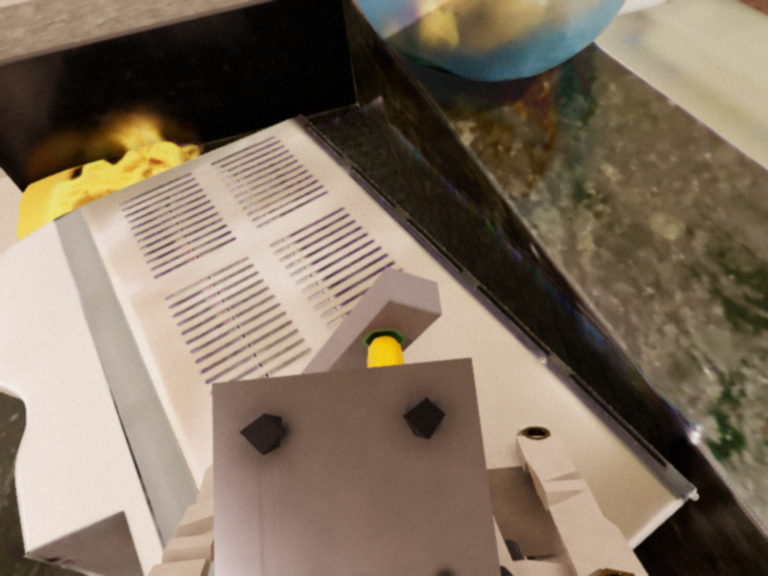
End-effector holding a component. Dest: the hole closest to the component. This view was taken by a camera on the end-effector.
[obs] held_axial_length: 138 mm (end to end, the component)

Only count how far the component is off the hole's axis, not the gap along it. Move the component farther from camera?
Yes

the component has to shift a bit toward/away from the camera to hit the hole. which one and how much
away, 3.8 mm
